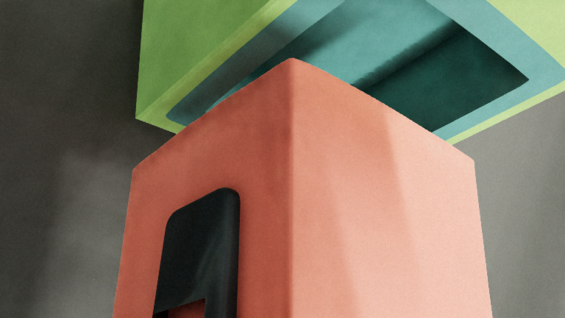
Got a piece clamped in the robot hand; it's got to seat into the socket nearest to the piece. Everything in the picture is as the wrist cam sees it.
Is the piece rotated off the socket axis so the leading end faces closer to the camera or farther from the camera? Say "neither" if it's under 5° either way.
neither
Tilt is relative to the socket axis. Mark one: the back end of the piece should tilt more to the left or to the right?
right
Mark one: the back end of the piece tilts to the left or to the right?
left
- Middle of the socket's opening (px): (364, 96)
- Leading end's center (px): (297, 163)
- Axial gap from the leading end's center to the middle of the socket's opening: 1.9 cm
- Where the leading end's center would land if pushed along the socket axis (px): (291, 102)
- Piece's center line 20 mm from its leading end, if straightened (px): (304, 236)
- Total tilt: 5°
